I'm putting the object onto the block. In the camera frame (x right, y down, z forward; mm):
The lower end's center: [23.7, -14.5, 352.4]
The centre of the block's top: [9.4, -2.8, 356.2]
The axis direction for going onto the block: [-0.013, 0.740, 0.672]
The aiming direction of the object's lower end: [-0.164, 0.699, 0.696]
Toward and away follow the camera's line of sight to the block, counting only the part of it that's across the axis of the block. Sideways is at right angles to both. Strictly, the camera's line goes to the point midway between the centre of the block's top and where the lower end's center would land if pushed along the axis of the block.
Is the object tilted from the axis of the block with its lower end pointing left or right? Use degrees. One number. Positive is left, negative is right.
8.8

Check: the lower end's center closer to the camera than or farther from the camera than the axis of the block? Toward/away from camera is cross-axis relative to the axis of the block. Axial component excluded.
farther

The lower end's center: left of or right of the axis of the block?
right

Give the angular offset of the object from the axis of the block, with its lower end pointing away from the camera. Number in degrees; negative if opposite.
2.0
